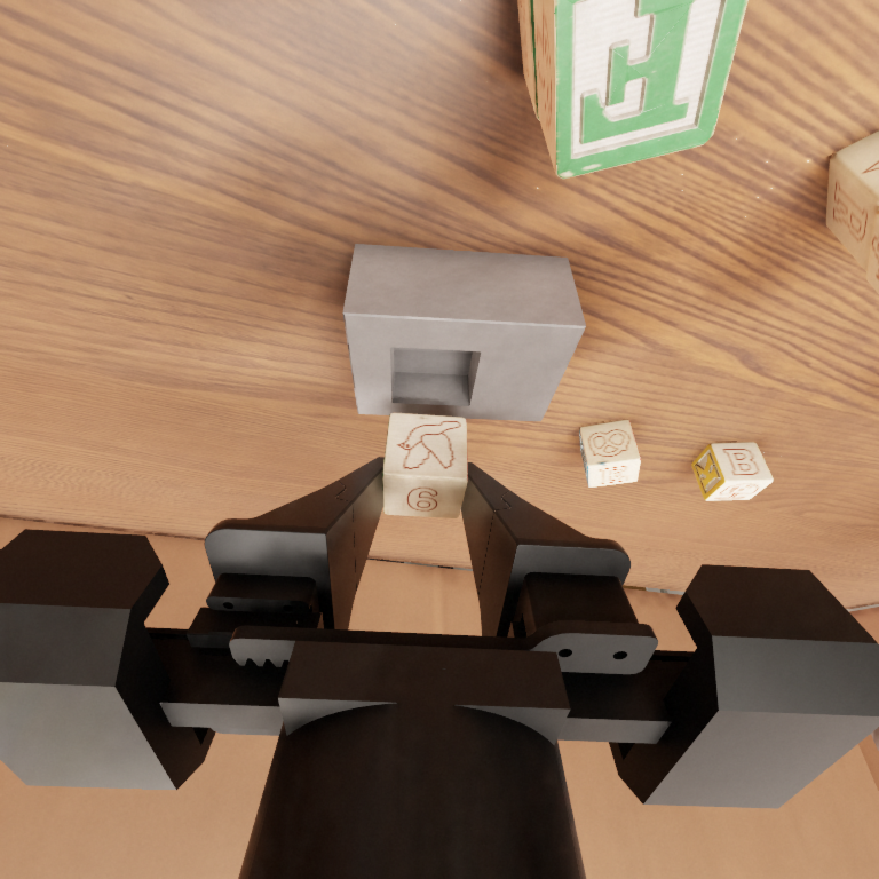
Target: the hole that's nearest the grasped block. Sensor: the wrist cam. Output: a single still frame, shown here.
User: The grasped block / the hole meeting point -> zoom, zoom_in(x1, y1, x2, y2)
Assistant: zoom_in(330, 270, 570, 510)
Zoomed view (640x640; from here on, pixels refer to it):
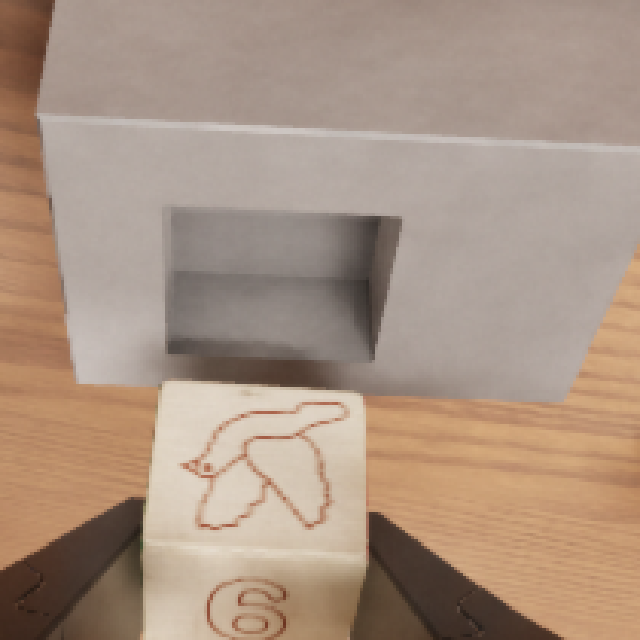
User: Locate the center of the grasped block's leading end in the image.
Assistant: (257, 443)
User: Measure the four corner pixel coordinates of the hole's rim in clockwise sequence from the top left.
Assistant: (160, 205), (403, 217), (372, 362), (166, 353)
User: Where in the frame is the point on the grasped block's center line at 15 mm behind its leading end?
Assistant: (253, 523)
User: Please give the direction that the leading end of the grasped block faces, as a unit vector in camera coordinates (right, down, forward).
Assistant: [0.02, -0.79, 0.61]
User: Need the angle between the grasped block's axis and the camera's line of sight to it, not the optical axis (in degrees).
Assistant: 52
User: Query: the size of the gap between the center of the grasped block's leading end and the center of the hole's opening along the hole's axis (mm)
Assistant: 16
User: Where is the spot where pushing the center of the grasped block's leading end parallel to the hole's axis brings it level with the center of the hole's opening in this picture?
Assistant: (259, 360)
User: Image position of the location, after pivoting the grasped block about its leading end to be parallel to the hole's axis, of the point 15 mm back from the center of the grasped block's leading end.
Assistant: (255, 527)
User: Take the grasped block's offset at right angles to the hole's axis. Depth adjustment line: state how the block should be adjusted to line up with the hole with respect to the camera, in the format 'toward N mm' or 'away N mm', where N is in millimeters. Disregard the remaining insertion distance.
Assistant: toward 17 mm
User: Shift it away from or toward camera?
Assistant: Toward
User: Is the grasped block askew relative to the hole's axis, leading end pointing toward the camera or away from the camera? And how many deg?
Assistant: 5° away
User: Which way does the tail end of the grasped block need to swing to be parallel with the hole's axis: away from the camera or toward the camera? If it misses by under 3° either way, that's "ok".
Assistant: Away
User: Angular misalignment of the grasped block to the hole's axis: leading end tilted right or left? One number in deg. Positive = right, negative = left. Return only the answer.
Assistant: 1
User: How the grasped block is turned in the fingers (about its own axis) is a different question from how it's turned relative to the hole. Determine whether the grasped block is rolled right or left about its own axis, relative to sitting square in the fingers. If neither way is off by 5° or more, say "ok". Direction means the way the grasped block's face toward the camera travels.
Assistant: ok
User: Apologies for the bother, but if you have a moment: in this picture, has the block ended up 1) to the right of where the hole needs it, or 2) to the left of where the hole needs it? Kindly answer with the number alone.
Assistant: 2
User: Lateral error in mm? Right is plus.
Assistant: -3 mm
